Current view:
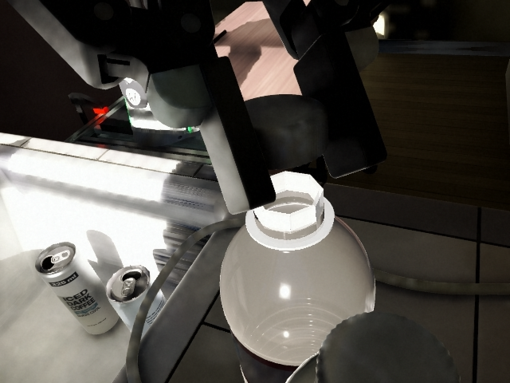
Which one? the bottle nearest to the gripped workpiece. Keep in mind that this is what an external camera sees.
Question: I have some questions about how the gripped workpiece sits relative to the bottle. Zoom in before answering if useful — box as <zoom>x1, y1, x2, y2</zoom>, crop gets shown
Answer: <zoom>200, 70, 410, 280</zoom>
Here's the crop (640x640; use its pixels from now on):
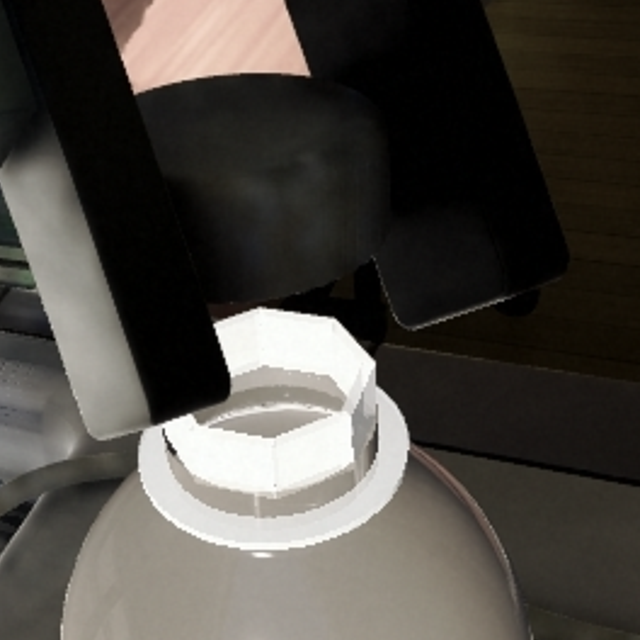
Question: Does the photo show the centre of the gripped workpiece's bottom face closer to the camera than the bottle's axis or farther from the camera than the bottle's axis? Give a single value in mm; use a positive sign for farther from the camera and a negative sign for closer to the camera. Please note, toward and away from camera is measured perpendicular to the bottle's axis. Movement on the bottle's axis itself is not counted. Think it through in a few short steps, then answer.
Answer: Leading end at (236,231), bottle at (264,372)
Gap along the axis ≈ 22.7 mm
Pushed straight on, it lands at (255,407)
Its miss has a component of 33.5 px closer to the camera
Scale that way ≈ 5.79 px/mm
Offset = 33.5 / 5.79 = 5.8 mm
Answer: -5.8
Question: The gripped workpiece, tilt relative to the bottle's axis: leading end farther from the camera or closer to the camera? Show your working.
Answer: If it were straight, the gripped workpiece would be seen about 57° from end-on
It's seen about 64° from end-on
Its back end leans 64 - 57 = 7° farther from the camera, so its leading end points closer to the camera
Answer: closer
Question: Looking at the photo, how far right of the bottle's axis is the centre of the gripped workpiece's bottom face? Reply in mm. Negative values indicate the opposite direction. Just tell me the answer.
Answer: -1.4
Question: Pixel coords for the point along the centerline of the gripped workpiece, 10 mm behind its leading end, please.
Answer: (228,135)
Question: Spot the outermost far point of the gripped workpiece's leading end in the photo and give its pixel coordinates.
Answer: (230,171)
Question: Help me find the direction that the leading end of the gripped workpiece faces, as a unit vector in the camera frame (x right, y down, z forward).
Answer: [0.10, 0.85, 0.52]
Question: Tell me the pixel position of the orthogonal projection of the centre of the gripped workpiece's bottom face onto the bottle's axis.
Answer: (247,199)
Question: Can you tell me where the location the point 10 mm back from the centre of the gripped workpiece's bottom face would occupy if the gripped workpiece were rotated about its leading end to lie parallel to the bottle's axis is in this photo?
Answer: (226,141)
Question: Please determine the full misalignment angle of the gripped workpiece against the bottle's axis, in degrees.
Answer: 7°
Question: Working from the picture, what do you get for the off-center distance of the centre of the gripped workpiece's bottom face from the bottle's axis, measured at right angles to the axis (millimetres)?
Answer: 6.0 mm
